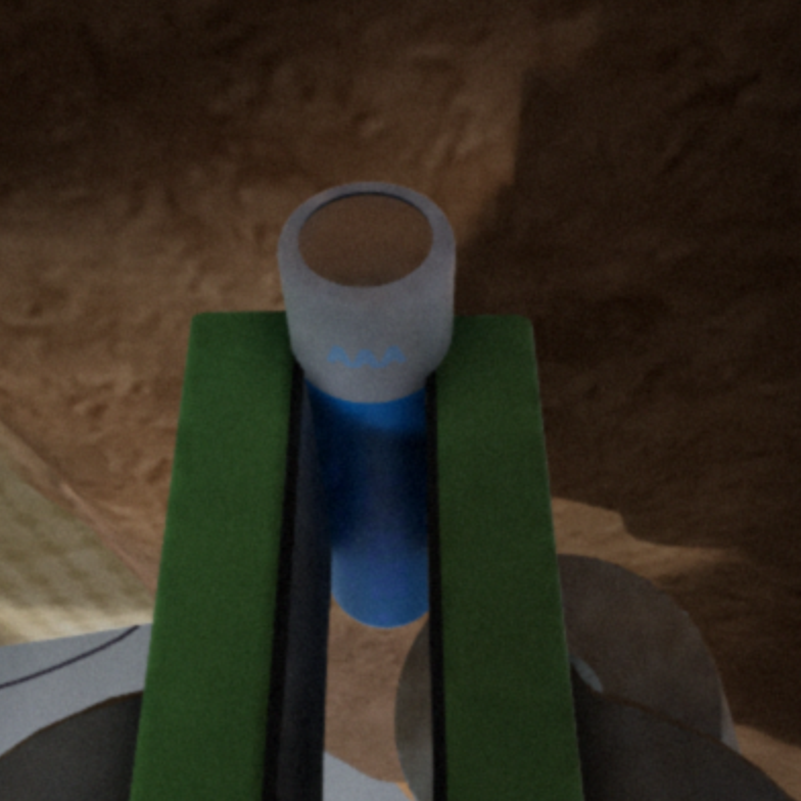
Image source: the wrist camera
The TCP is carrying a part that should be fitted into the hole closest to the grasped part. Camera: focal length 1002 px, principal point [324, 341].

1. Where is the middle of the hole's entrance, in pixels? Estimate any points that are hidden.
[548, 702]
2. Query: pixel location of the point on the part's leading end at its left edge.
[330, 584]
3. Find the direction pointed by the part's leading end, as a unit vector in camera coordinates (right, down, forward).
[0.07, 0.63, 0.77]
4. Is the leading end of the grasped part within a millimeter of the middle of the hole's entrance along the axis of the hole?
No
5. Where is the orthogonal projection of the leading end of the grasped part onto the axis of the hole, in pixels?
[490, 610]
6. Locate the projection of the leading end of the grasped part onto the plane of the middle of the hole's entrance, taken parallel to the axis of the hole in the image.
[456, 673]
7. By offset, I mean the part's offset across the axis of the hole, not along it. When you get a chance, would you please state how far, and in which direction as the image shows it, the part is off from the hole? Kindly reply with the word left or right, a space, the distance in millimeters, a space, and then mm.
left 9 mm
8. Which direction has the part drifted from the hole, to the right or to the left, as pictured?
It has drifted to the left.
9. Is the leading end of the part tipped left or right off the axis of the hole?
Left
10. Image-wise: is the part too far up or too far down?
Too far up
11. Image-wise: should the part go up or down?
Down
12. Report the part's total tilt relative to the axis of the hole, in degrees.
17.9
